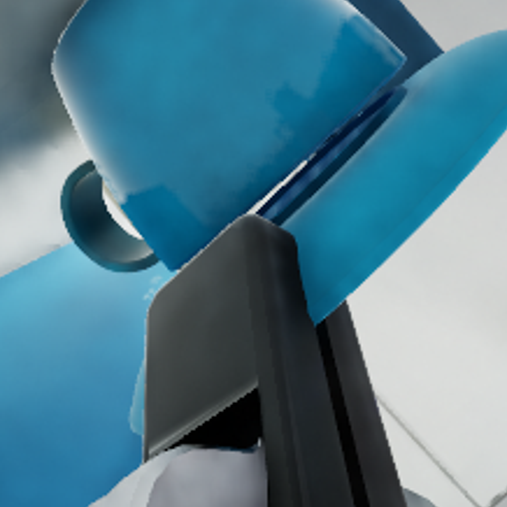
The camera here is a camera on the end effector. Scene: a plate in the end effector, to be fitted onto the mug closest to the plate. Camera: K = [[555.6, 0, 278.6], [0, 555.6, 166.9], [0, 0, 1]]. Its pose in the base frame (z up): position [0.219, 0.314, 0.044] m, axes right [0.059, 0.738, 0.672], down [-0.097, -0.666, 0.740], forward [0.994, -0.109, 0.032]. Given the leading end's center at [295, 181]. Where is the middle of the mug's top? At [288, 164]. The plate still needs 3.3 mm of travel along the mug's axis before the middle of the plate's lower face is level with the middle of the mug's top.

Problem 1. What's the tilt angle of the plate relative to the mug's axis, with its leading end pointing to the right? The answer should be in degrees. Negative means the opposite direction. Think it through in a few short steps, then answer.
Leading end at [295, 181]
10 mm back along its center line: [332, 219]
If it were straight, that would be at [330, 220]
The difference has a component of 1.5 px to the right
At about 5.24 px/mm, that's 1.5 / 5.24 = 0.3 mm
Its back end leans asin(0.3 / 10) = 2° that way, so its leading end points to the left
=> -2

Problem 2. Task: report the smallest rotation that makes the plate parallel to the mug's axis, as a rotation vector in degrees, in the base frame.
[2, 1, 0]

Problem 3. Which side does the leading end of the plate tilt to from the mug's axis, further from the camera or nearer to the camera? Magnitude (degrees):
Further, 1 degree

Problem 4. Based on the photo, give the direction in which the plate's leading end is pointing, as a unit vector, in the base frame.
[0.01, -0.03, -1.00]

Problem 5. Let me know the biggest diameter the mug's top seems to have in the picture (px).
320 px

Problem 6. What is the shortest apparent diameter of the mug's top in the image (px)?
14 px

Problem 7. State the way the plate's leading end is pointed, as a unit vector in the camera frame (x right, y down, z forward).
[-0.69, -0.72, -0.02]
